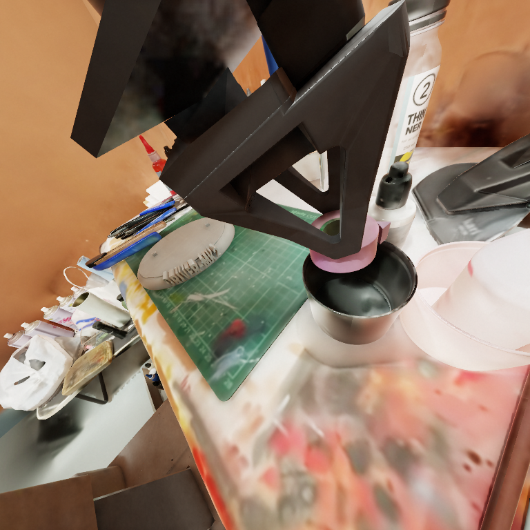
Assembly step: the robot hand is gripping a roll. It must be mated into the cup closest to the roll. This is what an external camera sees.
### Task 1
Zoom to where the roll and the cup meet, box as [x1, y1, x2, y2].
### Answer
[240, 180, 480, 420]
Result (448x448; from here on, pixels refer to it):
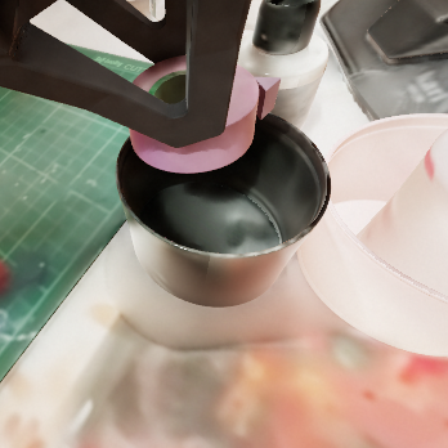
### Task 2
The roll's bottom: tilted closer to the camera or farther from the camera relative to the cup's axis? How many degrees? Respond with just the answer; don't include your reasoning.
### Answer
closer, 0.8°
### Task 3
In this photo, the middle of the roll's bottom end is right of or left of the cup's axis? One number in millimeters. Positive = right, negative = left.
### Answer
-9
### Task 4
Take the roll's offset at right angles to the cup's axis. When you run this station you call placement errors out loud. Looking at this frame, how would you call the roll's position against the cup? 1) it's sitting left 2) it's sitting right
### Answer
1
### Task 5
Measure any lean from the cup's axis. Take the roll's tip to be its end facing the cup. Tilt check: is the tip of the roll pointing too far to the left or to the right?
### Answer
right
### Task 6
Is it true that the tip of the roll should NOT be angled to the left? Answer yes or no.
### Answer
no
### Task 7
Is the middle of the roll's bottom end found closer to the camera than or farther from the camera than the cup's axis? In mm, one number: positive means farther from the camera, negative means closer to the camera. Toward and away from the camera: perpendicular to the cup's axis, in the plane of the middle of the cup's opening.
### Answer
+15
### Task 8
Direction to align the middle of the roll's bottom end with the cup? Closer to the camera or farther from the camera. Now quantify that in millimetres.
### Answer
closer, 15 mm
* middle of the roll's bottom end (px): (187, 129)
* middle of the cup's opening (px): (211, 166)
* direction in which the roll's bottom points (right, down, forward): [0.30, 0.64, 0.71]
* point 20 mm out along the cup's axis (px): (216, 125)
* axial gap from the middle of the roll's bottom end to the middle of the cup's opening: 1 mm
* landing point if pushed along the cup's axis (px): (187, 132)
